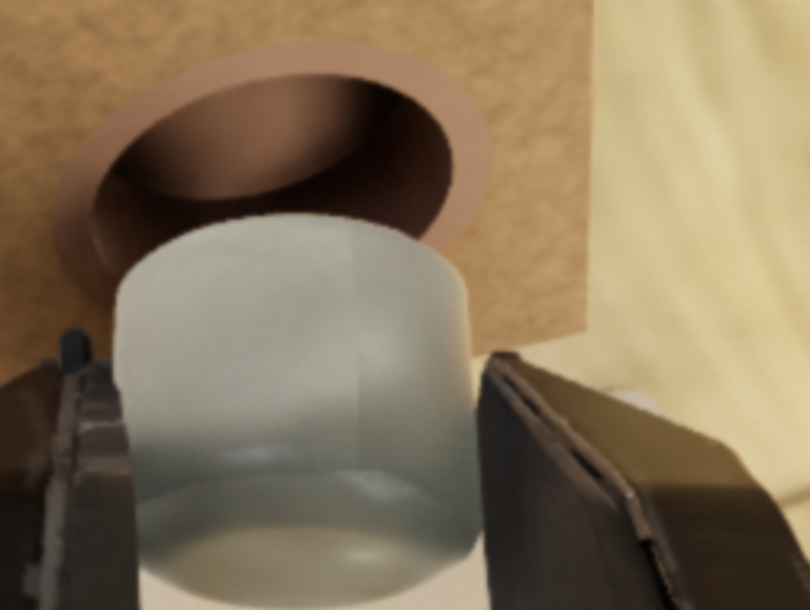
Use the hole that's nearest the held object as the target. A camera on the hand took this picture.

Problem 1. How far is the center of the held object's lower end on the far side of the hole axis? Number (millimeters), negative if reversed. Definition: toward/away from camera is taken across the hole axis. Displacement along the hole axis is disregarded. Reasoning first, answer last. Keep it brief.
Leading end at (289, 301), hole at (271, 205)
Gap along the axis ≈ 6.5 mm
Pushed straight in, it lands at (270, 222)
Its miss has a component of 16.7 px further from the camera
Scale that way ≈ 9.58 px/mm
Offset = 16.7 / 9.58 = 1.7 mm
Final answer: 1.7
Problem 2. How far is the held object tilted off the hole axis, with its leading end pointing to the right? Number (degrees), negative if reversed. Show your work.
Leading end at (289, 301)
10 mm back along its center line: (291, 446)
If it were straight, that would be at (321, 434)
The difference has a component of 32.2 px to the left
At about 16.81 px/mm, that's 32.2 / 16.81 = 1.9 mm
Its rear end leans asin(1.9 / 10) = 11° that way, so its leading end points to the right
Final answer: 11
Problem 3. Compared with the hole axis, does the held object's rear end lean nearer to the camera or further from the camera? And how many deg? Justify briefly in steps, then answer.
If it were straight, the held object would be seen about 55° from end-on
It's seen about 61° from end-on
Its rear end leans 61 - 55 = 6° further from the camera, so its leading end points nearer to the camera
Final answer: 6 degrees further
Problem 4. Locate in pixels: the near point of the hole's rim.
(242, 83)
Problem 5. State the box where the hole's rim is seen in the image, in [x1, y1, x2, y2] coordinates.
[91, 73, 453, 314]
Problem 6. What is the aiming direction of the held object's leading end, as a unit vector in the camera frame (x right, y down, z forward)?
[0.05, -0.89, 0.46]
